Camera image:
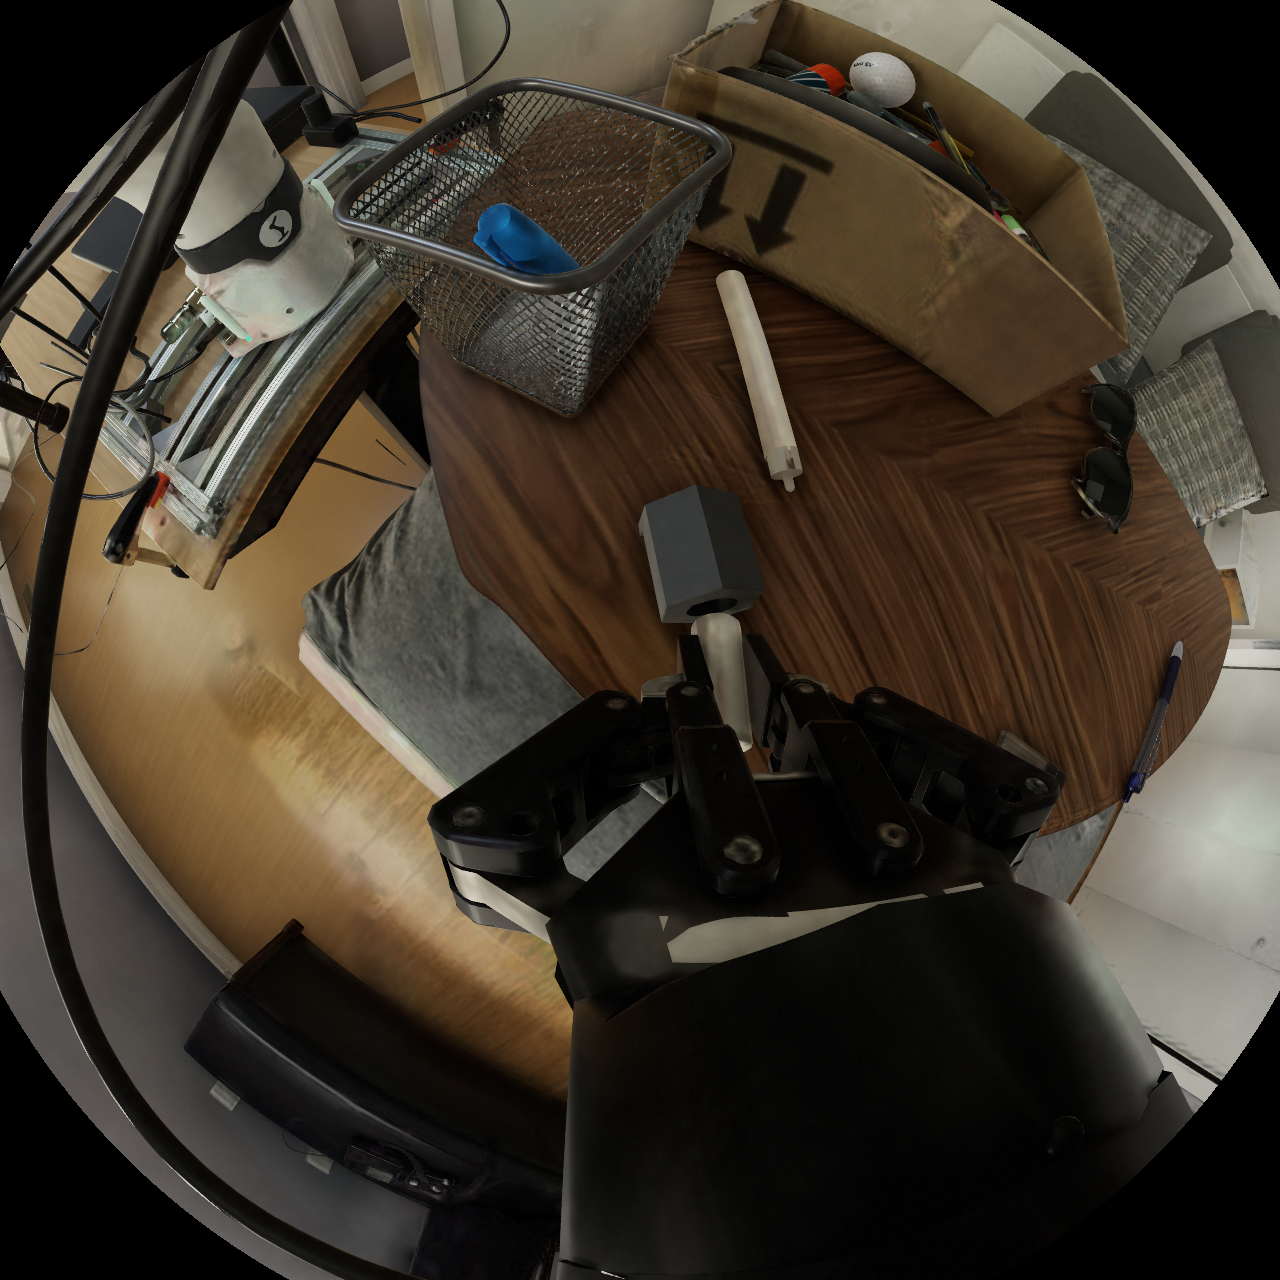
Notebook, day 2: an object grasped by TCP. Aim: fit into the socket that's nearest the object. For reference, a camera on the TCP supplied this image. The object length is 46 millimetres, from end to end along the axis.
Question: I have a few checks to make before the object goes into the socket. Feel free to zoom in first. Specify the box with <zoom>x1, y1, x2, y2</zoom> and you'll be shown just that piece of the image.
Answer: <zoom>610, 580, 780, 750</zoom>
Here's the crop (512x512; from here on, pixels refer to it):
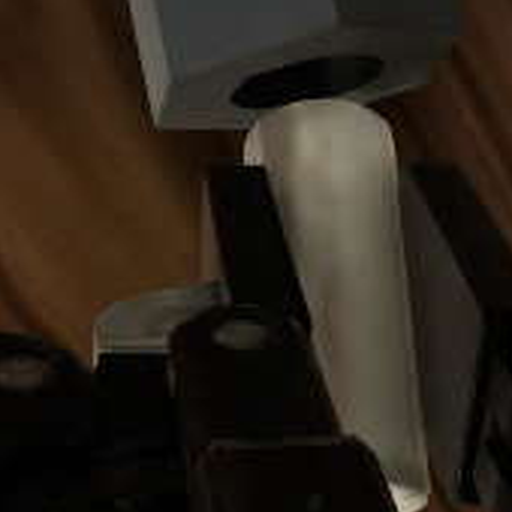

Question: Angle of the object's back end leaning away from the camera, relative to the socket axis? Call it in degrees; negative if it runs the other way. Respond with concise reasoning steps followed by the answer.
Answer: If it were straight, the object would be seen about 76° from end-on
It's seen about 59° from end-on
Its back end leans 76 - 59 = 17° toward the camera, so its leading end points away from the camera
Final answer: -17

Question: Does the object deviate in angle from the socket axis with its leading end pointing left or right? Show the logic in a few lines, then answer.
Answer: Leading end at (315, 133)
30 mm back along its center line: (336, 370)
If it were straight, that would be at (370, 383)
The difference has a component of 29.3 px left
At about 8.98 px/mm, that's 29.3 / 8.98 = 3.3 mm
Its back end leans asin(3.3 / 30) = 6° that way, so its leading end points right
Final answer: right

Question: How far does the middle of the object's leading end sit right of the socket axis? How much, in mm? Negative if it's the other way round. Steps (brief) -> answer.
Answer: Leading end at (315, 133), socket at (306, 82)
Gap along the axis ≈ 6.3 mm
Pushed straight in, it lands at (303, 83)
Its miss has a component of 2.6 px left
Scale that way ≈ 8.42 px/mm
Offset = 2.6 / 8.42 = 0.3 mm
Final answer: -0.3
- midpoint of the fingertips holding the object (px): (327, 249)
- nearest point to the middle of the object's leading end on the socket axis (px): (317, 132)
